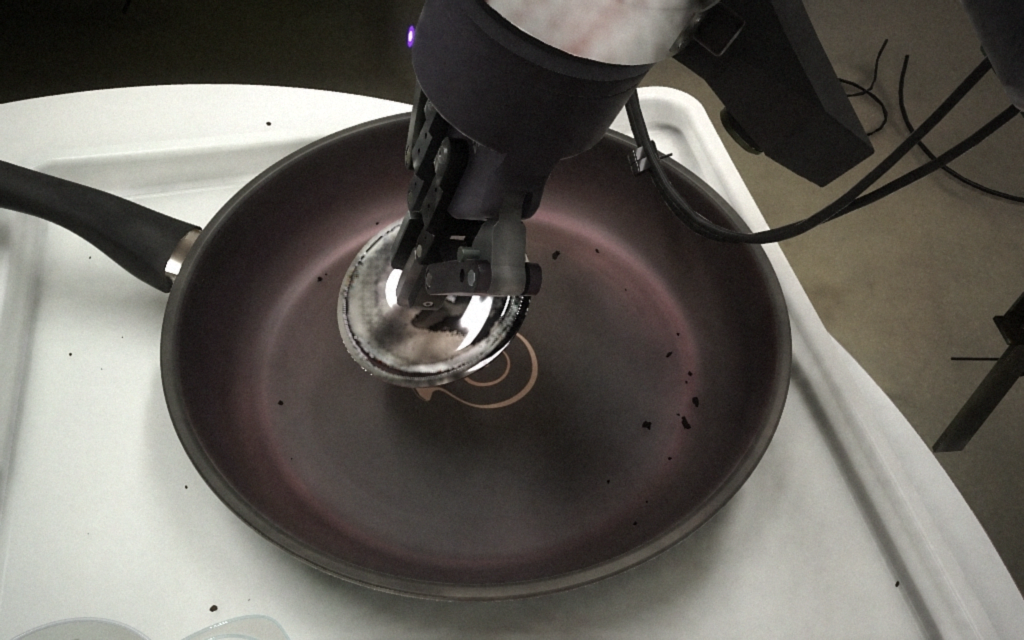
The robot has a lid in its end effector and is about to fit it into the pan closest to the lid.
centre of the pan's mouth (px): (479, 297)
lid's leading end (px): (433, 293)
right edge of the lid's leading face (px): (532, 277)
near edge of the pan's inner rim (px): (496, 584)
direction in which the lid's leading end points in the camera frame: [0.23, 0.43, 0.87]
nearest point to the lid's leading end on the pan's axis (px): (479, 274)
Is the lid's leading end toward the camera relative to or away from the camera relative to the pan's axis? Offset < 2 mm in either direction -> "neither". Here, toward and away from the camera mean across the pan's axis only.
toward
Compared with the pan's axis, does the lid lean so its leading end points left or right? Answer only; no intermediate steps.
right
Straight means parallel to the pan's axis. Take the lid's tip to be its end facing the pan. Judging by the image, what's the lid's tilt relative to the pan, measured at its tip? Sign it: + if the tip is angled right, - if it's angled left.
15°
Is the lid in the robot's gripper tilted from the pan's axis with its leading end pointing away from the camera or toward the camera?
away
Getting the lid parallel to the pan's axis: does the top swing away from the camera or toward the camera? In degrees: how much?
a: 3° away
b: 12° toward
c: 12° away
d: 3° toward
c
